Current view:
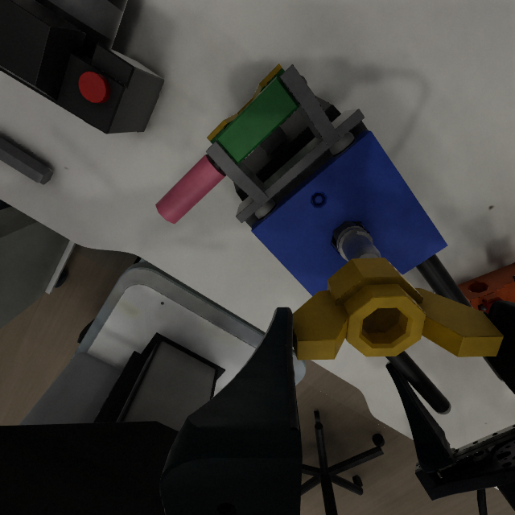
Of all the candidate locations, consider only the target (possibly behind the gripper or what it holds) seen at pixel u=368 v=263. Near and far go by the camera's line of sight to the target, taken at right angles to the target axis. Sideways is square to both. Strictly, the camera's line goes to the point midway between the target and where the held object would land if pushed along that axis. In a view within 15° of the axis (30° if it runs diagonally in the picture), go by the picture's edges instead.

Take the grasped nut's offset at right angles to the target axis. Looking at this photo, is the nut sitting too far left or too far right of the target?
It's sitting too far left.

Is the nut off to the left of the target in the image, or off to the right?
It's off to the left.
